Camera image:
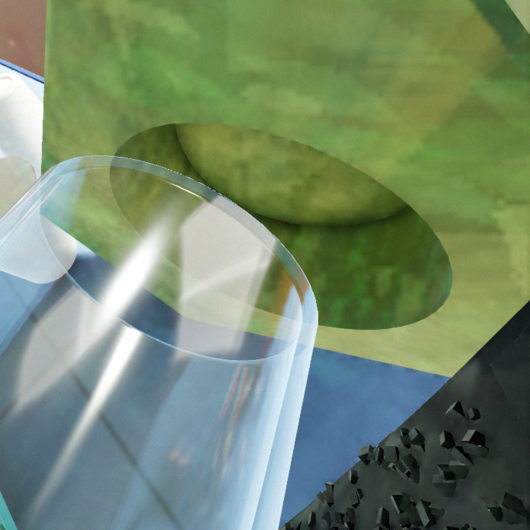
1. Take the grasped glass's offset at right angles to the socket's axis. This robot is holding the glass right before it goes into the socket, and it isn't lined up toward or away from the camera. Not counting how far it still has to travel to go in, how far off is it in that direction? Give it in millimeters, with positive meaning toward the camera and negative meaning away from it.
-4.0 mm

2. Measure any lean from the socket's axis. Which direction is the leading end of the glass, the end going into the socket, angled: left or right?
left

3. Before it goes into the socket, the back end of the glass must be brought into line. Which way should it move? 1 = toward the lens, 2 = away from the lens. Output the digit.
2

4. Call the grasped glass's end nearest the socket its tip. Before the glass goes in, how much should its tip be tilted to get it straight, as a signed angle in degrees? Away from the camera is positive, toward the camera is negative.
-16°

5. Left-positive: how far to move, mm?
-14.0 mm
